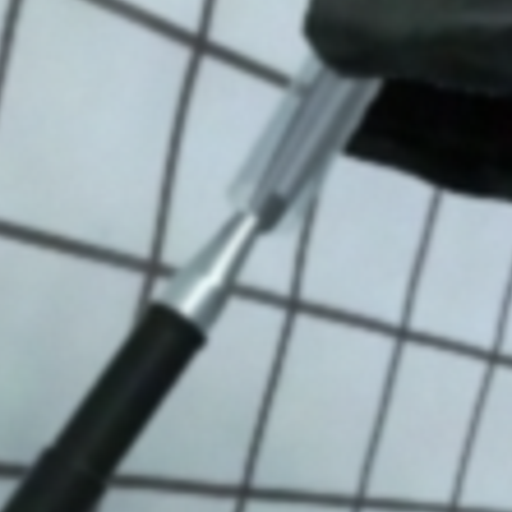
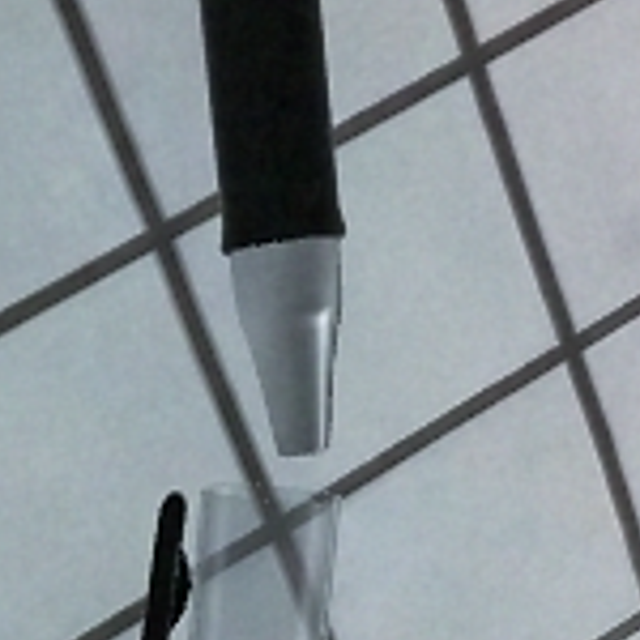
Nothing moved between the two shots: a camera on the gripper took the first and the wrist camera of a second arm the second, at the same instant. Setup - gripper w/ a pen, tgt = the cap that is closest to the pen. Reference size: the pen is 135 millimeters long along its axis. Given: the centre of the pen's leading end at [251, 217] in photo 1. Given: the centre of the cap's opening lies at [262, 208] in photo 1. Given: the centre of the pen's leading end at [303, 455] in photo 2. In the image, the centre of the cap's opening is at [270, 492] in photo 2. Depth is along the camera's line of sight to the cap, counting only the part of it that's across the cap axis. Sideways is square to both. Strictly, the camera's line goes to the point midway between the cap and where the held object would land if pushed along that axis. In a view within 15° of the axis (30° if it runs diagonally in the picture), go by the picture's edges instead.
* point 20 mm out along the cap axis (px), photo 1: [184, 341]
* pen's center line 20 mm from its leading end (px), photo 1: [156, 353]
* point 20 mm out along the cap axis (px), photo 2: [295, 215]
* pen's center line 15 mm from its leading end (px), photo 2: [283, 251]
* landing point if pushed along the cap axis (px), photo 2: [300, 494]
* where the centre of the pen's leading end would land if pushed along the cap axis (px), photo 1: [261, 198]
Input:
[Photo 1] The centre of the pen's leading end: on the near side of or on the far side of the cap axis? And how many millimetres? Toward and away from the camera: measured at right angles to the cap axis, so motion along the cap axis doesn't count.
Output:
2.0 mm to the near side
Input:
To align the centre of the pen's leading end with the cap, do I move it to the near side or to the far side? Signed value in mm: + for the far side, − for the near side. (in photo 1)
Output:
+2.0
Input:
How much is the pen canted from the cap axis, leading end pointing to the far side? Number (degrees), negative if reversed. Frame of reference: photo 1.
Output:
-11
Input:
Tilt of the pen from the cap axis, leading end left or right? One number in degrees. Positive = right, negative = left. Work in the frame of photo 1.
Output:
+5
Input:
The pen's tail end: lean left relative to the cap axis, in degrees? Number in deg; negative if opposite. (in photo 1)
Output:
+5
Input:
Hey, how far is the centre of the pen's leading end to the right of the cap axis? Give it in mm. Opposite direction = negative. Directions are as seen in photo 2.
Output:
+2.1
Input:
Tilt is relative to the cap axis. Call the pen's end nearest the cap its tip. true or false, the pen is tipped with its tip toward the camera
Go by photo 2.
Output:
true
